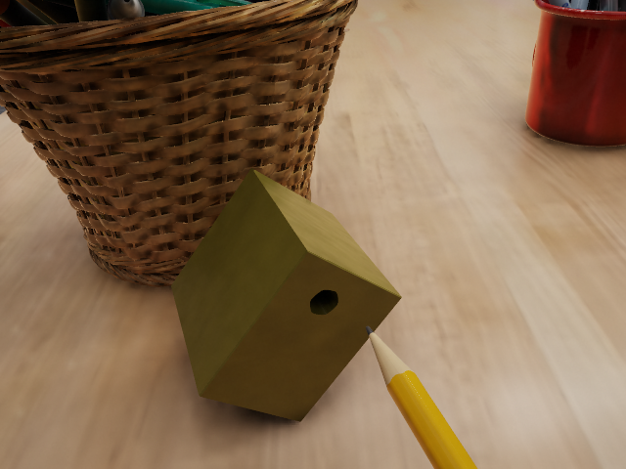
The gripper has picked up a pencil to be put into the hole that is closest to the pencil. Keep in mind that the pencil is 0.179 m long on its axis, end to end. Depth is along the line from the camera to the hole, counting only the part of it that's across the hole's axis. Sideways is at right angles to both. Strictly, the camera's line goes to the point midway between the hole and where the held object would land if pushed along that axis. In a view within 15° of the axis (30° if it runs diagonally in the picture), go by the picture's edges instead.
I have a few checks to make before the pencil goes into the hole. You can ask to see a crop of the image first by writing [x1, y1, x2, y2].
[260, 200, 480, 420]
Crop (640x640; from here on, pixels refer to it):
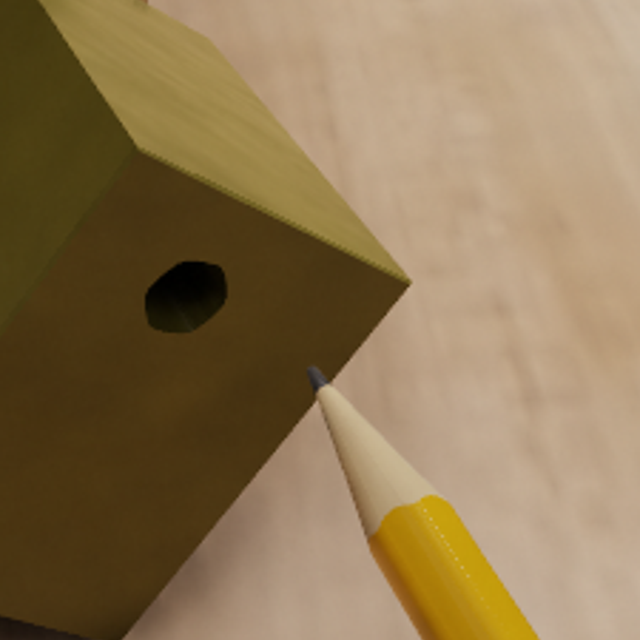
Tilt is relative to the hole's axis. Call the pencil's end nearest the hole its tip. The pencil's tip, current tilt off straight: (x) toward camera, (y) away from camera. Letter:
x
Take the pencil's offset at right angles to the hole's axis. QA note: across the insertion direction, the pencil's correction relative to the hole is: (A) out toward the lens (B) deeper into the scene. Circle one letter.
B
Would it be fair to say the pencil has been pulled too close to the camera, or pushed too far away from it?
pulled
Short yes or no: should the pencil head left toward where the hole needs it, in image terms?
Yes
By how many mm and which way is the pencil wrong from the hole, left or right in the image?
6.0 mm right
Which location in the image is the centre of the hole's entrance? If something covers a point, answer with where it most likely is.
[186, 297]
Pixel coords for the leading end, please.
[308, 366]
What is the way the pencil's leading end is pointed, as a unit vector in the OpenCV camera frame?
[-0.37, -0.59, 0.72]
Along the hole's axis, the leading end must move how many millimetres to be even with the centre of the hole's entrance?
20.6 mm
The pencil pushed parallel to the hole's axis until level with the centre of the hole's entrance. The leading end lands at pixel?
[218, 236]
